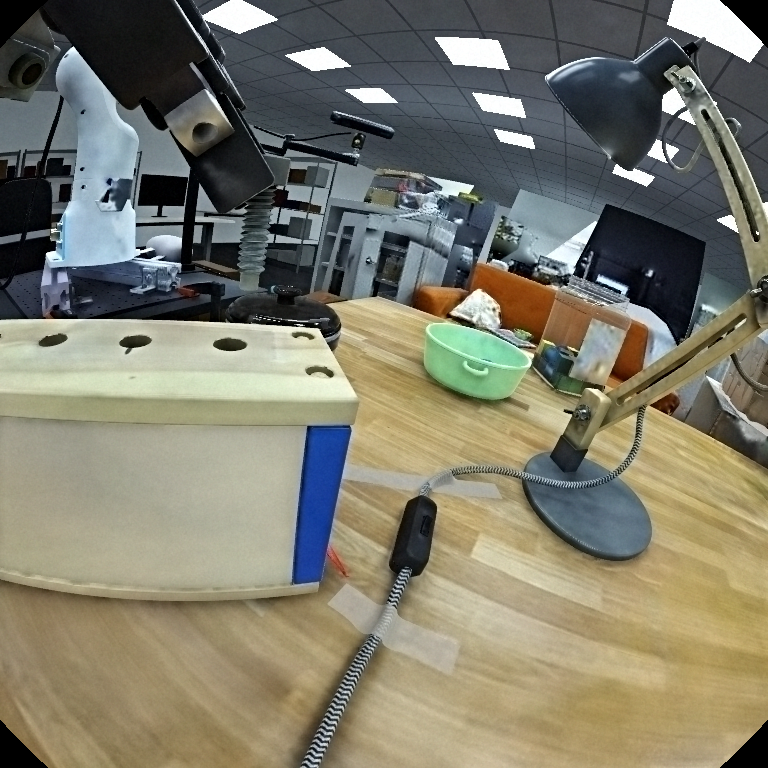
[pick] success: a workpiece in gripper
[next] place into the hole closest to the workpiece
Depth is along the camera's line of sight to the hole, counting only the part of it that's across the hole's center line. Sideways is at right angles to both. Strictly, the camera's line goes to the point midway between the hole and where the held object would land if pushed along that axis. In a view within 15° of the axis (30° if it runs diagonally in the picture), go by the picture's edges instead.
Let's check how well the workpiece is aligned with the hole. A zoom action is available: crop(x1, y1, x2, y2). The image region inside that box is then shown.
crop(110, 170, 320, 380)
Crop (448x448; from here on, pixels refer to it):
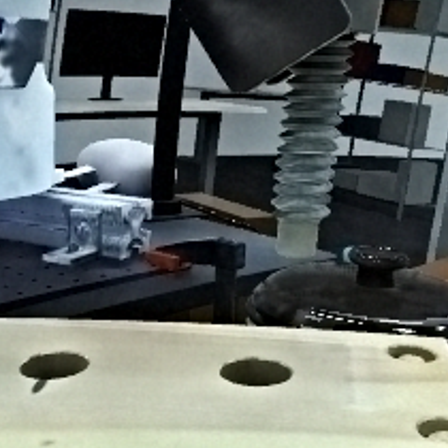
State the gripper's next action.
Tilt the workpiece's upper end 3° to the far side, pivoting on its leading end. Shift the workpiece 5.8 mm left and 3.8 mm to the near side. Then push it straight in.
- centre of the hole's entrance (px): (255, 371)
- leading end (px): (295, 253)
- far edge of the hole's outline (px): (257, 357)
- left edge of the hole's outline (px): (219, 369)
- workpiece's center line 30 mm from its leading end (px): (315, 91)
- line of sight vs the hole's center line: 68°
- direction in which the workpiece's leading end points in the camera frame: [-0.22, 0.85, 0.47]
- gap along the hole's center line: 22.2 mm
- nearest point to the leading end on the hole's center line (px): (264, 256)
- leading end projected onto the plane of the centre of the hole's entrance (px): (285, 365)
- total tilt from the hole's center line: 3°
